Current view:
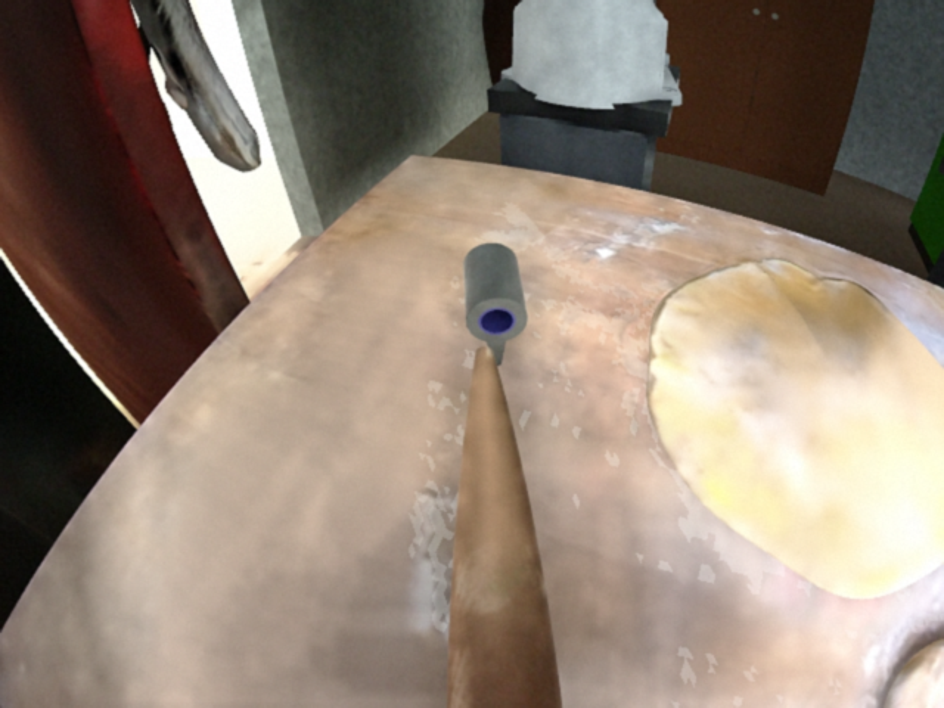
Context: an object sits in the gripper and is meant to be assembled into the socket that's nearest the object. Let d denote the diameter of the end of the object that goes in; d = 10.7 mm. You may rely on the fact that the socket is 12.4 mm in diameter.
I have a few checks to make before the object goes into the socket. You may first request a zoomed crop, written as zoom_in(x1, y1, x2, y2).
zoom_in(380, 280, 540, 440)
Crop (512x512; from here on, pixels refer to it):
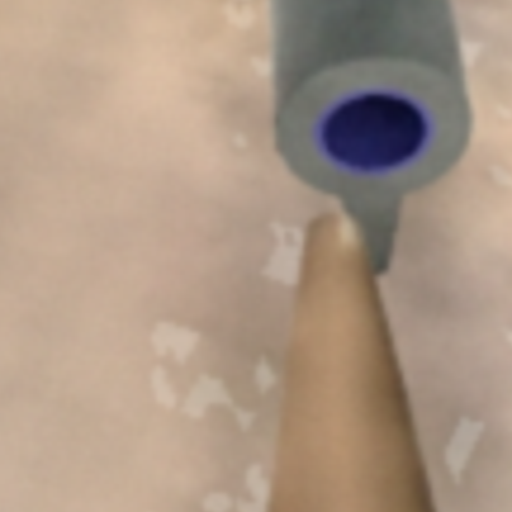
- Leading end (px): [333, 225]
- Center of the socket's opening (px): [374, 132]
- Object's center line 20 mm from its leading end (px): [341, 364]
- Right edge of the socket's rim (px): [425, 127]
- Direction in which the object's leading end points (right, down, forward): [-0.03, -0.72, 0.69]
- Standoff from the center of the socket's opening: 17 mm
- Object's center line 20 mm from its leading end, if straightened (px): [344, 368]
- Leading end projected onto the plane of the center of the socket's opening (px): [324, 118]
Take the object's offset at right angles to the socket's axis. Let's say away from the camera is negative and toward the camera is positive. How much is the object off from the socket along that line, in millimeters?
+3 mm
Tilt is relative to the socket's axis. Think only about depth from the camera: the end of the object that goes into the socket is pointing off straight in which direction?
Away from the camera
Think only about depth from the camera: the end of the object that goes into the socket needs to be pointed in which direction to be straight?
Toward the camera
